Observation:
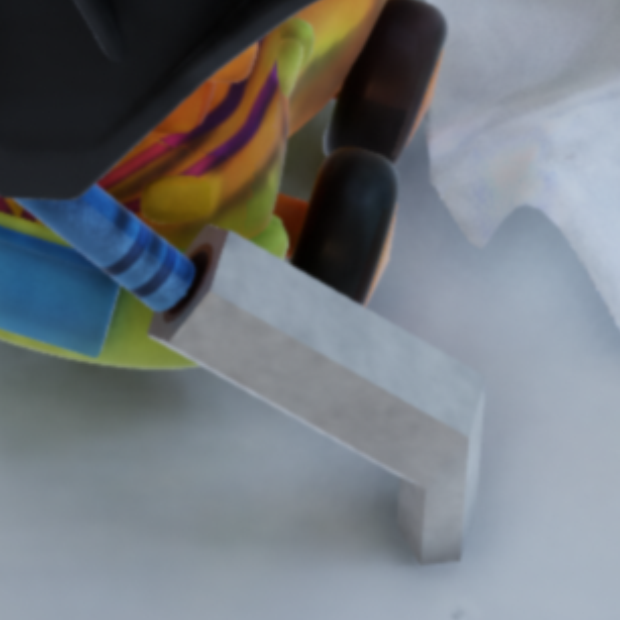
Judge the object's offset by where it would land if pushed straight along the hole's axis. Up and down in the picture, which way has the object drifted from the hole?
Down
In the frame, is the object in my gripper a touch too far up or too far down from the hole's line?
down
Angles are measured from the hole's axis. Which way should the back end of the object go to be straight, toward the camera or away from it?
Away from the camera, by 11°.
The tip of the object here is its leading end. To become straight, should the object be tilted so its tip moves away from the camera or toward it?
It should be tilted so its tip moves toward the camera.
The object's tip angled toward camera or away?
away
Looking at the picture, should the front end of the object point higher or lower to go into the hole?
higher
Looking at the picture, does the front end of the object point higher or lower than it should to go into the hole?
lower
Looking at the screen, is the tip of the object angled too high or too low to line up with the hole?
Too low
